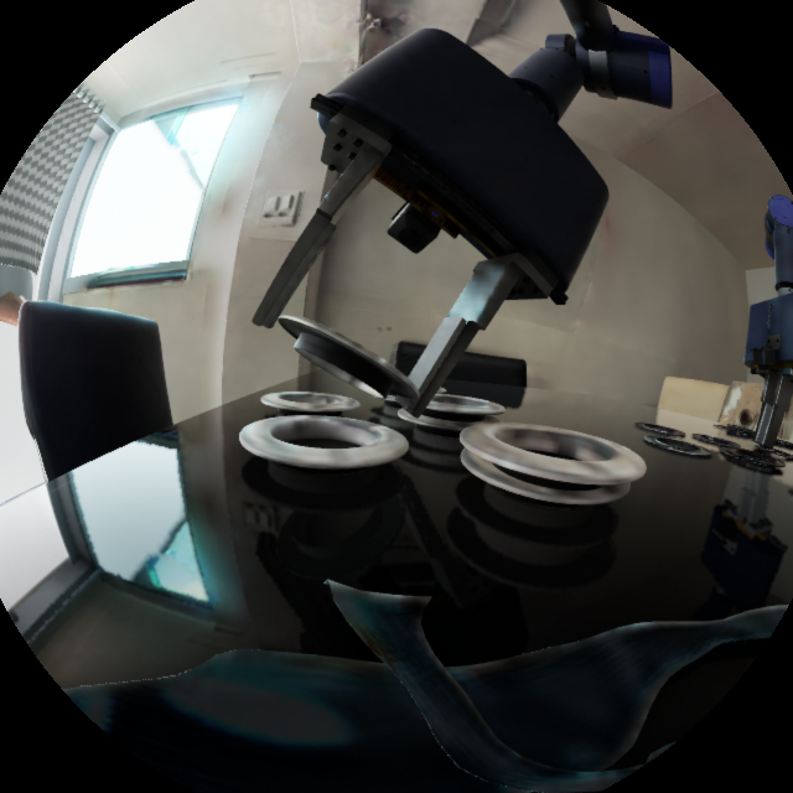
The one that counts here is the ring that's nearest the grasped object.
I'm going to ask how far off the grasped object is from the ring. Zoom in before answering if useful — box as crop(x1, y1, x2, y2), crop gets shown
crop(170, 260, 460, 550)
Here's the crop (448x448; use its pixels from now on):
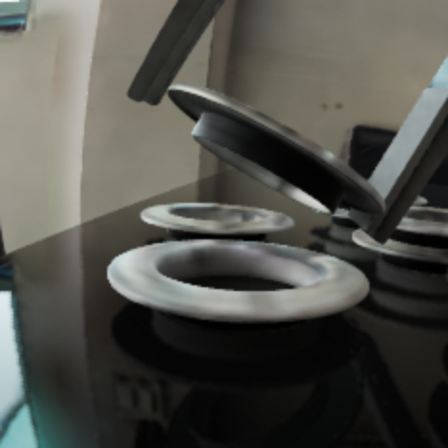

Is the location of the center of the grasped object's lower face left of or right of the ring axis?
right

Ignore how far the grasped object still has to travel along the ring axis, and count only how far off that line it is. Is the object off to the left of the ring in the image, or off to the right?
It's off to the right.

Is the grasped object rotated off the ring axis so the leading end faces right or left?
left

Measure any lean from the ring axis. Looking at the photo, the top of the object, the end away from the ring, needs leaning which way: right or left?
left

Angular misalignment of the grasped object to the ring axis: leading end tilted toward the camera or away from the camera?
toward

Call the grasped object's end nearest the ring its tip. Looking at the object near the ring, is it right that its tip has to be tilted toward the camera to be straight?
No

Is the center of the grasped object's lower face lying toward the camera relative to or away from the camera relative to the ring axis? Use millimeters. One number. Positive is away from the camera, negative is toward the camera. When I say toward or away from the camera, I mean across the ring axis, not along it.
9.3
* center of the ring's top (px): [239, 263]
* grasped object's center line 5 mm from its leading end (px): [270, 159]
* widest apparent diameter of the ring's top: 252 px
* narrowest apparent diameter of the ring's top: 67 px
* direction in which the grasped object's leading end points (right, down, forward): [-0.47, 0.88, -0.11]
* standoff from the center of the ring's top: 21.6 mm
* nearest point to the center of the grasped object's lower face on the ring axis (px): [244, 177]
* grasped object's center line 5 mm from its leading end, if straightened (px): [262, 157]
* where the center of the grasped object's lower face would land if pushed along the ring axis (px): [255, 255]
